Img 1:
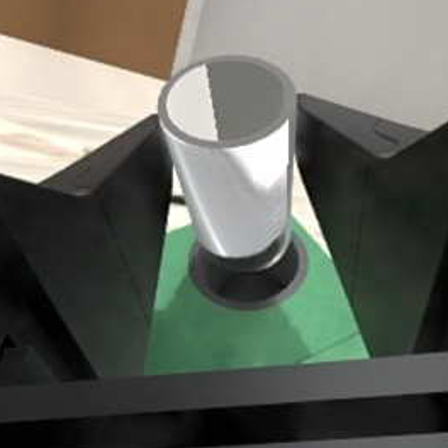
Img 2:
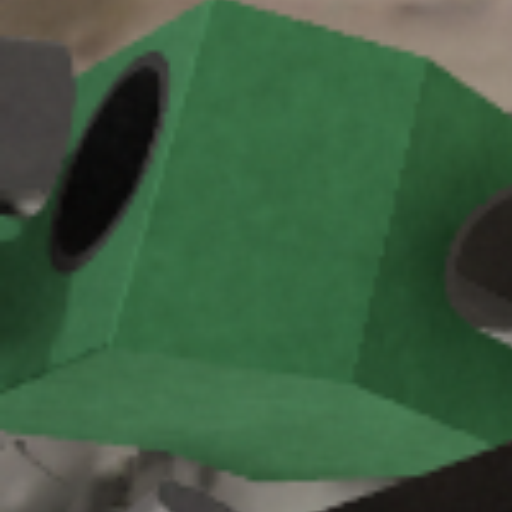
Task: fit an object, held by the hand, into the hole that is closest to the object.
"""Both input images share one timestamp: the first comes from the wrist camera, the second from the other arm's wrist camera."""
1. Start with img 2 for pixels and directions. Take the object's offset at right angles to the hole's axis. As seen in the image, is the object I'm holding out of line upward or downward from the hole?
upward

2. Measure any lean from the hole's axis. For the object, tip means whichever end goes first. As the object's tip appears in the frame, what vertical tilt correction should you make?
Tip tilted down

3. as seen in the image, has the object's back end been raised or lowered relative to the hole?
it's been lowered.
